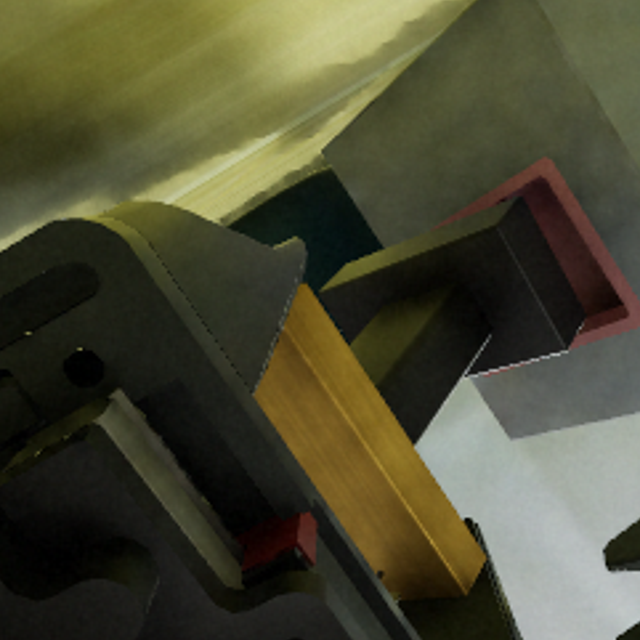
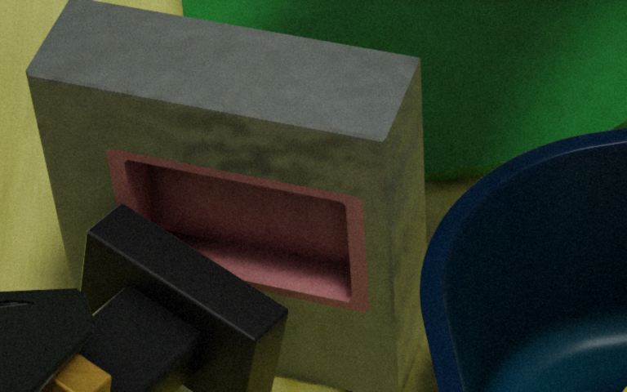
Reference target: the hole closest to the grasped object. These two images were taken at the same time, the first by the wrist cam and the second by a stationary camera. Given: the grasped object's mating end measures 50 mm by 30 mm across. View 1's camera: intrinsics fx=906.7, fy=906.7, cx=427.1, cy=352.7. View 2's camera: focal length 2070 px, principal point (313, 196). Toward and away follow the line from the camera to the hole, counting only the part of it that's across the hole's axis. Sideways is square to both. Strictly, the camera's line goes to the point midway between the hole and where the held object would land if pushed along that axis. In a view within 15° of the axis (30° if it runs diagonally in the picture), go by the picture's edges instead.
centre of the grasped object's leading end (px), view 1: (461, 288)
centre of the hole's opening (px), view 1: (511, 281)
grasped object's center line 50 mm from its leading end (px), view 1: (352, 428)
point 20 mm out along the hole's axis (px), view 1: (455, 325)
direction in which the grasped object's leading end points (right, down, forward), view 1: [0.42, -0.56, 0.72]
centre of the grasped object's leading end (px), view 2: (198, 295)
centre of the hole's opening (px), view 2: (239, 231)
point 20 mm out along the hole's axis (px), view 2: (210, 292)
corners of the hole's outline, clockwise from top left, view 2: (123, 159), (345, 202), (352, 303), (141, 259)
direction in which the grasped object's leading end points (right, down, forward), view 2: [0.57, -0.51, 0.64]
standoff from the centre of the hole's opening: 16.8 mm
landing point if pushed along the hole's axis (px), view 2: (222, 245)
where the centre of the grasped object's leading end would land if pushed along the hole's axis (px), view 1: (509, 252)
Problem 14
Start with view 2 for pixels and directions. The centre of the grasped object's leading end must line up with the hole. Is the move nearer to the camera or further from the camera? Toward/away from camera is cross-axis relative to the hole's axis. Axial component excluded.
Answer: nearer
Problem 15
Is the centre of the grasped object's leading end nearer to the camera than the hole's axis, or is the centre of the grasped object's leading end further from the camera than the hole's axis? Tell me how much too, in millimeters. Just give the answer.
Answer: further, 7.7 mm
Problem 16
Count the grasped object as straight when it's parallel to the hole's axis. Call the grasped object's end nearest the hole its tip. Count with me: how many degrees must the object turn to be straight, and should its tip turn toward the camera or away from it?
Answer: 2 degrees, toward the camera.
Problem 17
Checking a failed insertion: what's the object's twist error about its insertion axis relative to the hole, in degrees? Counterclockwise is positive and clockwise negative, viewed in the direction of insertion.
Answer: -10°
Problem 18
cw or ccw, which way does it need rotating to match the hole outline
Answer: ccw
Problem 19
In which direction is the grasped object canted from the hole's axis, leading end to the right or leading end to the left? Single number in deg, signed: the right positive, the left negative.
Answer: 18
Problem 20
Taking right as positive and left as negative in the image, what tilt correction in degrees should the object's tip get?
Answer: -18°
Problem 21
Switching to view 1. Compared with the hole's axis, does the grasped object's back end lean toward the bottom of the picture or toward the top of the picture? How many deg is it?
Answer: down, 10°
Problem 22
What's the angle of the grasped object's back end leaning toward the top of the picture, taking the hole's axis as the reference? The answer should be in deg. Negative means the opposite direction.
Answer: -10
